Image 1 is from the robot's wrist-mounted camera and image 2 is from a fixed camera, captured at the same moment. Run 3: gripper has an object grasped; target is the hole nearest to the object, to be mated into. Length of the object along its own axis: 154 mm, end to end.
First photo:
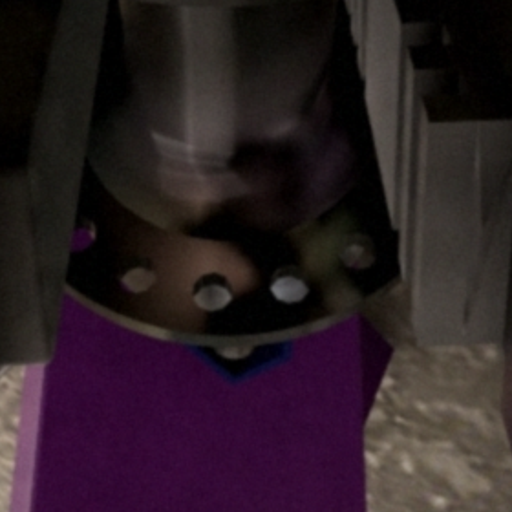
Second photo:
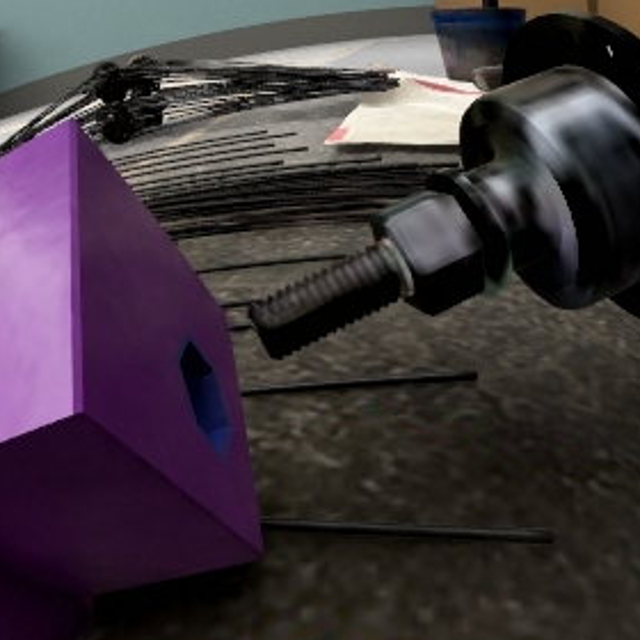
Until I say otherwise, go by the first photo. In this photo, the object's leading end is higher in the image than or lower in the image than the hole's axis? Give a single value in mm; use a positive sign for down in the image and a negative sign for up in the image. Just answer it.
+4.4
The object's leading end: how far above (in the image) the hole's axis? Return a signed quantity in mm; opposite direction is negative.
-4.4
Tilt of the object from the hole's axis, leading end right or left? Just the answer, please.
right
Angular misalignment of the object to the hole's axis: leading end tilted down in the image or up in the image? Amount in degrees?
5 degrees down
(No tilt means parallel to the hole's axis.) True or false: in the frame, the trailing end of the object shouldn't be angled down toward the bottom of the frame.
False
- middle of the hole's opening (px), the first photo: [238, 317]
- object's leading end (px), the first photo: [235, 330]
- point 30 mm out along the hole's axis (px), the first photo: [305, 242]
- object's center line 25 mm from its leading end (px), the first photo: [233, 244]
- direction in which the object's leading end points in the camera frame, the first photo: [-0.02, 0.63, 0.78]
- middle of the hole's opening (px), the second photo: [206, 396]
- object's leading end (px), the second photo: [259, 336]
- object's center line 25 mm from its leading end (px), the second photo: [438, 246]
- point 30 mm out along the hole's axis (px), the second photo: [439, 323]
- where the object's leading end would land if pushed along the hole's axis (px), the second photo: [188, 360]
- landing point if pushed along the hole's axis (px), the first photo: [217, 350]
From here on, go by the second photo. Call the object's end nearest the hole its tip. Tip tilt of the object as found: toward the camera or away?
As found, the tip is tilted 13° toward the camera.
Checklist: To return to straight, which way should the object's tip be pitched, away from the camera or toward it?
The tip should be pitched 13° away from the camera.
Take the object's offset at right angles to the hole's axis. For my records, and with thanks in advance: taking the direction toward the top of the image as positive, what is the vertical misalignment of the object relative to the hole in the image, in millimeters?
+4.9 mm
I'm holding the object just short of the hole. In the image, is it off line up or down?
up
